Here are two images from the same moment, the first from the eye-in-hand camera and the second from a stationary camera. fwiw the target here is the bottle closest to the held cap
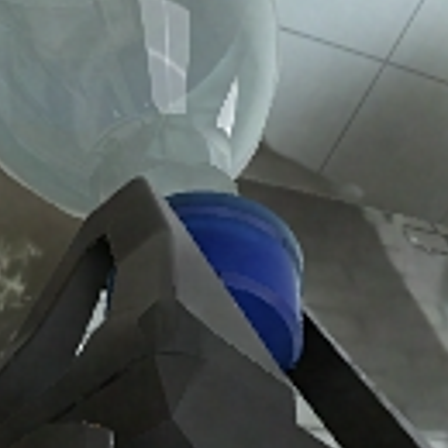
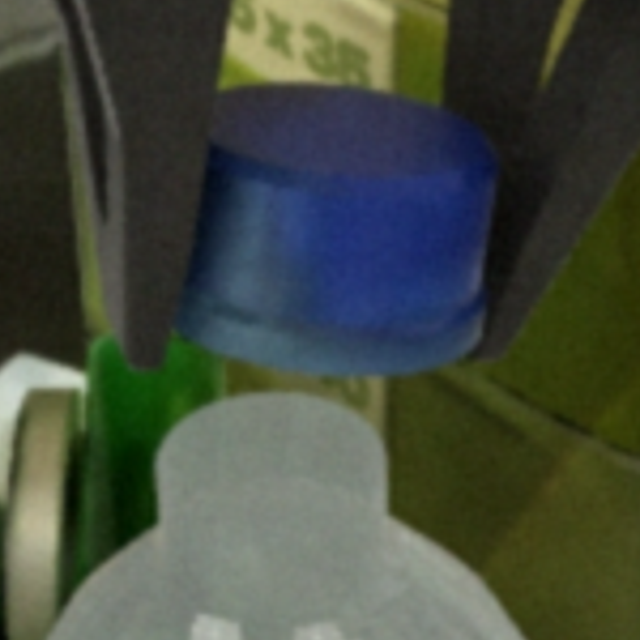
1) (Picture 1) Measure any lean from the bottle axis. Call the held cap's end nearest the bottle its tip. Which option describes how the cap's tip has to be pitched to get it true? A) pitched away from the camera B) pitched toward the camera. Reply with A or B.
B

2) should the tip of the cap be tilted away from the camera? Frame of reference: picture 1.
no

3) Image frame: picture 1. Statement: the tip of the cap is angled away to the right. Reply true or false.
true

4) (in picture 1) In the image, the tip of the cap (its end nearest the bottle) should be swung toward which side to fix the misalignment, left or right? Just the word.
left

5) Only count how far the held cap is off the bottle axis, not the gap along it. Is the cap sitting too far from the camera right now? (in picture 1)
No

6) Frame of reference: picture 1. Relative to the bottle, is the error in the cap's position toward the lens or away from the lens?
Toward the lens
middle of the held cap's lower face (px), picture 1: (203, 268)
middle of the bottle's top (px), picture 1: (176, 213)
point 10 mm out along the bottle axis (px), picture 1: (188, 246)
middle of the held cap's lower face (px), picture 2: (313, 307)
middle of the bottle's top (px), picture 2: (270, 460)
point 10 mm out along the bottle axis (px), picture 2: (267, 390)
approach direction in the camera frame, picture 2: [0.11, 0.79, 0.61]
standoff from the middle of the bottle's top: 22.9 mm
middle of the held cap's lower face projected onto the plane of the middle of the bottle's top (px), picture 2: (318, 474)
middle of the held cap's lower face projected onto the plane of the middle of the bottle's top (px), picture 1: (174, 190)

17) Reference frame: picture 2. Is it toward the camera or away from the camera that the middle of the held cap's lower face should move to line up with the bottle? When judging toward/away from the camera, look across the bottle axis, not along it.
away
